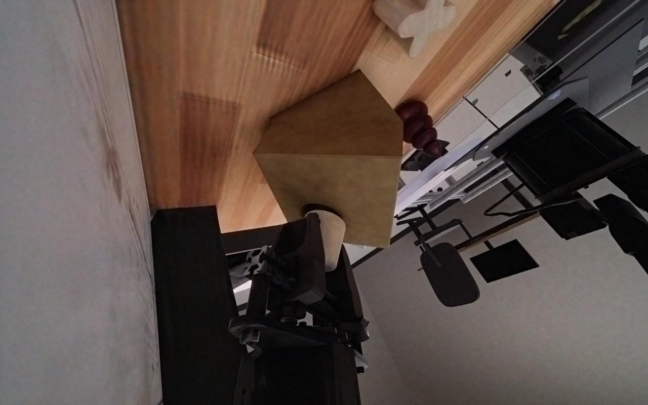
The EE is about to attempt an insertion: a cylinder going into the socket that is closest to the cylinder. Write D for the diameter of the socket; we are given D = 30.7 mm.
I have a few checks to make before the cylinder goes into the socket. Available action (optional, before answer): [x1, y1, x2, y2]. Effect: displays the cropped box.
[280, 170, 380, 270]
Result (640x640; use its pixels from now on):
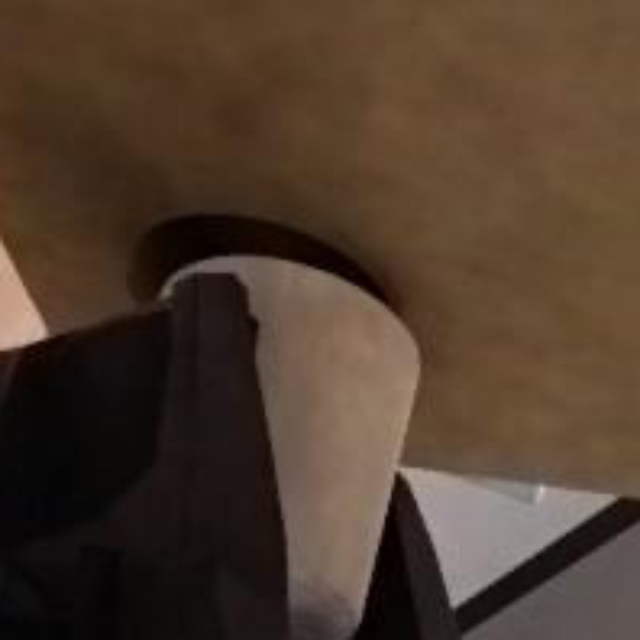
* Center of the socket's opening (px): (257, 302)

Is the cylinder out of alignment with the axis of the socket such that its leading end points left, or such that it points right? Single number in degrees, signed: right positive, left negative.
1
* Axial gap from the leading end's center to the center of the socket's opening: 3.5 mm
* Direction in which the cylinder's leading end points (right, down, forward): [0.26, -0.78, 0.57]
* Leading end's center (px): (290, 331)
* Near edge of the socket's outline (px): (278, 224)
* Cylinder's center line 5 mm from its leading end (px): (277, 371)

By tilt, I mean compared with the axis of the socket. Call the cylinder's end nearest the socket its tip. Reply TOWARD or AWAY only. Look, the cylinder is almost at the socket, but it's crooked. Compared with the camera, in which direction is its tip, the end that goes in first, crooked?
TOWARD
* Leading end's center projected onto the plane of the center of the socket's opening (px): (297, 305)
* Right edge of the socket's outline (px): (390, 342)
